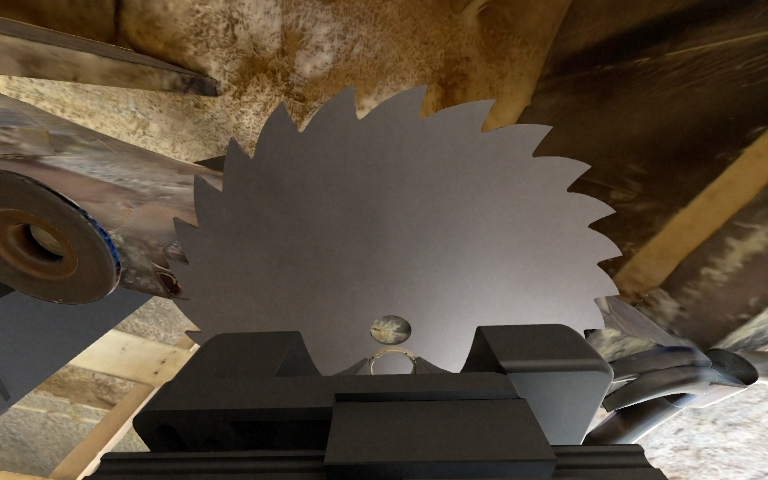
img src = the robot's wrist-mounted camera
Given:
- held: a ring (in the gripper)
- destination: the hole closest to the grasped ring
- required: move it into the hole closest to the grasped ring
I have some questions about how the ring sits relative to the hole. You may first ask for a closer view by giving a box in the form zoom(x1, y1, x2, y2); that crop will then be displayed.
zoom(350, 290, 470, 410)
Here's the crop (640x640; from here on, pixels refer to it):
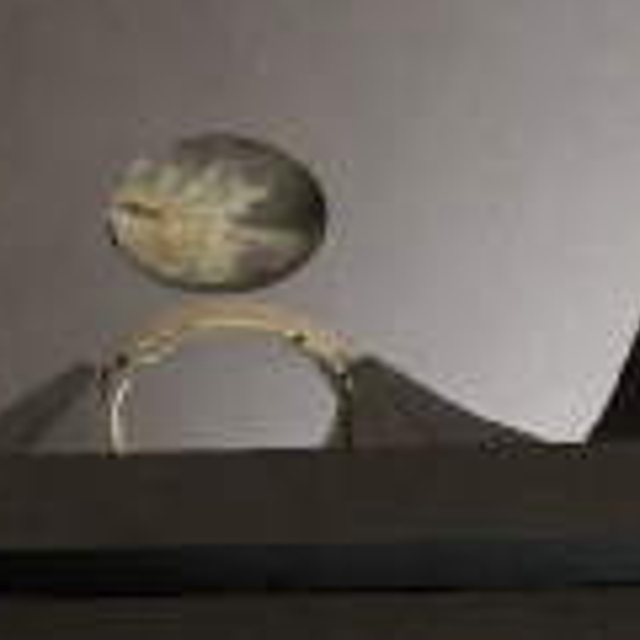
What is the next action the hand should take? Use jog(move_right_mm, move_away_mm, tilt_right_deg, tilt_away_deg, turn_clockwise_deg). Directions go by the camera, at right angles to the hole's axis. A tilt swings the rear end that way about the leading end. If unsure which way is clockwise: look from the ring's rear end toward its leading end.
jog(-0.8, 2.7, 0, 6, 0)
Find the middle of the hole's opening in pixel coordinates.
(216, 218)
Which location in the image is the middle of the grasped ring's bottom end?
(227, 401)
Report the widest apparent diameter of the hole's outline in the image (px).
222
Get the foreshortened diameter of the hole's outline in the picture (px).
160
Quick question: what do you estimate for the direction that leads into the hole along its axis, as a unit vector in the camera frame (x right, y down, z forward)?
[0.01, -0.45, 0.89]
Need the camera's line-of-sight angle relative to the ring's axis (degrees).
48
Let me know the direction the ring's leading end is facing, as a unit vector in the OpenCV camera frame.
[0.01, -0.35, 0.94]
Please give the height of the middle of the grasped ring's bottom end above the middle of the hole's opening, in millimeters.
29
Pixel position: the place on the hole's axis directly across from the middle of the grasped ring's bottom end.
(220, 416)
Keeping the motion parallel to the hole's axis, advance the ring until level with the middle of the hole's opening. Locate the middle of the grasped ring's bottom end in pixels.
(222, 204)
